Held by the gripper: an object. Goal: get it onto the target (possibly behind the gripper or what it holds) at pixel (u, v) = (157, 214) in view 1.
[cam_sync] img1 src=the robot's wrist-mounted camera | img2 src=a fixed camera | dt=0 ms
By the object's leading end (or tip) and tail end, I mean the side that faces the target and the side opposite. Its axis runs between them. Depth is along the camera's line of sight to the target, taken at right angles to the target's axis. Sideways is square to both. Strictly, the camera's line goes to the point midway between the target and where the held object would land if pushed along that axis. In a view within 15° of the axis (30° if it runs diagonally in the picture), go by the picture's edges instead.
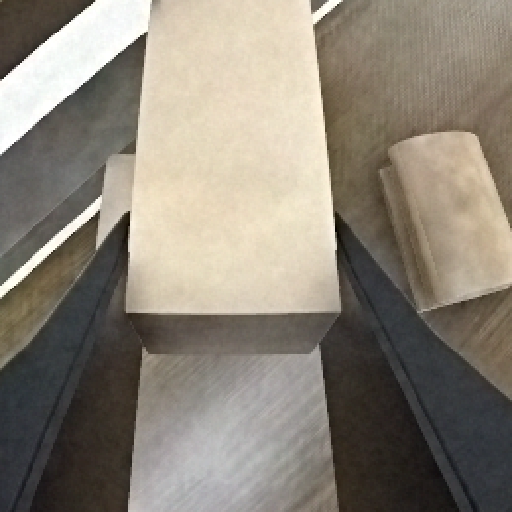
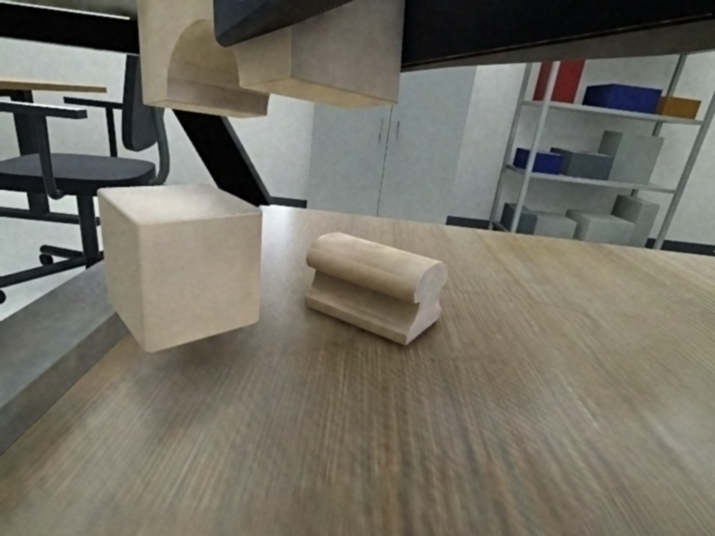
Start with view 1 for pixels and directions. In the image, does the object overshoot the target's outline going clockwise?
No.
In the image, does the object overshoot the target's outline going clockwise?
No.
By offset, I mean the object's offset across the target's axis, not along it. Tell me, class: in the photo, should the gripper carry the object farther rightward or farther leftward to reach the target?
It should carry it farther leftward.
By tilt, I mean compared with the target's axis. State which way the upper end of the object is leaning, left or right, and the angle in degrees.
Right, 6 degrees
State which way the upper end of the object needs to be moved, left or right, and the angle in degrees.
Left, 6 degrees
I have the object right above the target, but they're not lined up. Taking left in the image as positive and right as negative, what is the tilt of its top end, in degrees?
-6°
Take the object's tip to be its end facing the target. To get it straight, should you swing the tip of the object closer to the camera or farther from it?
farther
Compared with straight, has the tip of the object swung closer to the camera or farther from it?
closer
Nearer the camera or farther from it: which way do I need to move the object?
Farther from it.
